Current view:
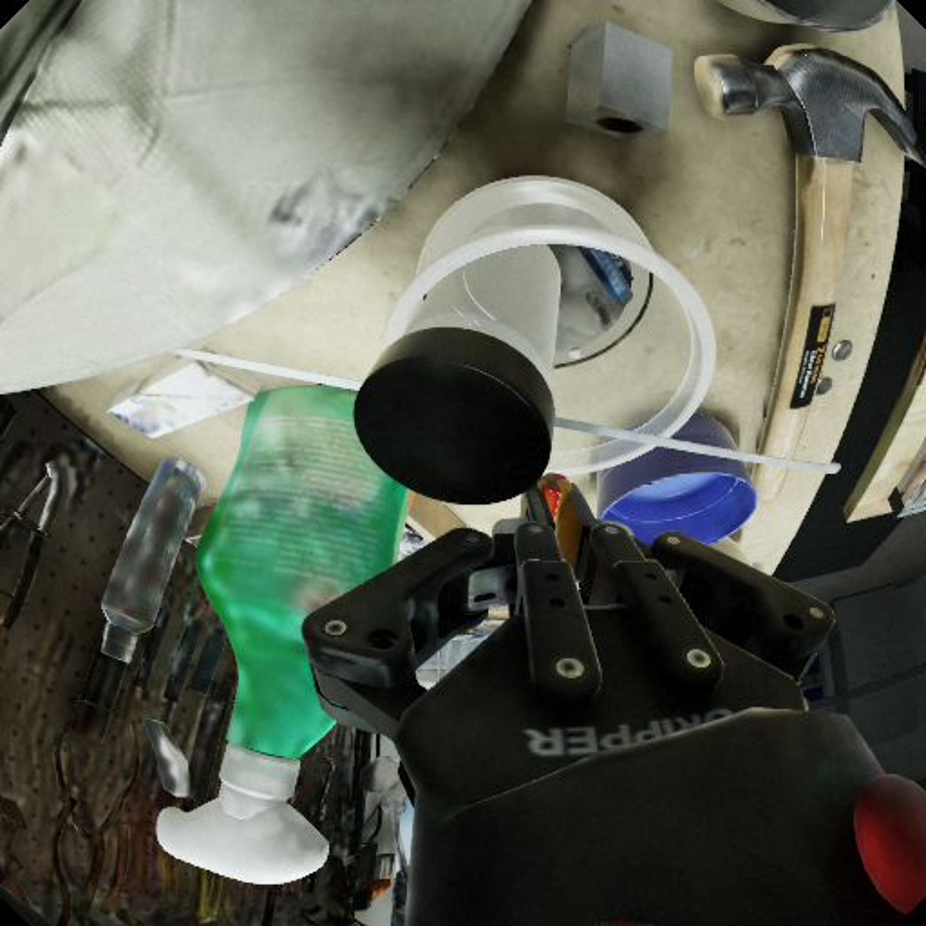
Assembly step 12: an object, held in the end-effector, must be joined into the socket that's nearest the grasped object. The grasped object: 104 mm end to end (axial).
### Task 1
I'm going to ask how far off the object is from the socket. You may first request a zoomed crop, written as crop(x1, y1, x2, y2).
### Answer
crop(320, 20, 870, 570)
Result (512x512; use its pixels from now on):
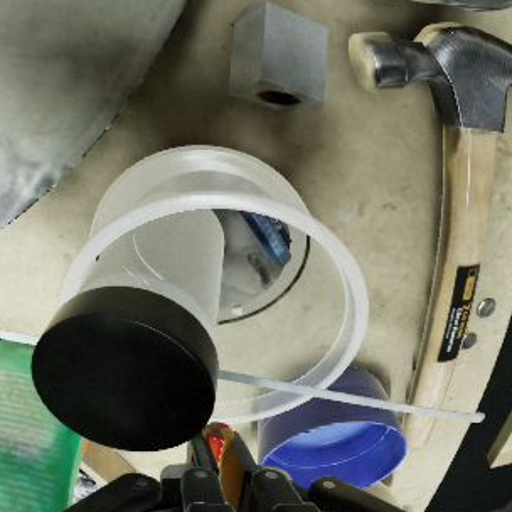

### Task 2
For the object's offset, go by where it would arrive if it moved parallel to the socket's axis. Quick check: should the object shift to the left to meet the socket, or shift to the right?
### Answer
It should shift to the right.

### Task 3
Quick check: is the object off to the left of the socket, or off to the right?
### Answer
It's off to the left.

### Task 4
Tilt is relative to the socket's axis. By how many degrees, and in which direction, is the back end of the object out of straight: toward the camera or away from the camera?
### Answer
8.5°, away from the camera

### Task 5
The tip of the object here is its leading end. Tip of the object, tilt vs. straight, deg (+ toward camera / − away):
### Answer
8.5°
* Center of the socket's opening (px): (278,98)
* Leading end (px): (219,428)
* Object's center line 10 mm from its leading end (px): (215,448)
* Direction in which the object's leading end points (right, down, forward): [0.04, -0.82, -0.57]
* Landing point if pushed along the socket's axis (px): (271,99)
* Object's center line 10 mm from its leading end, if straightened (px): (214,450)
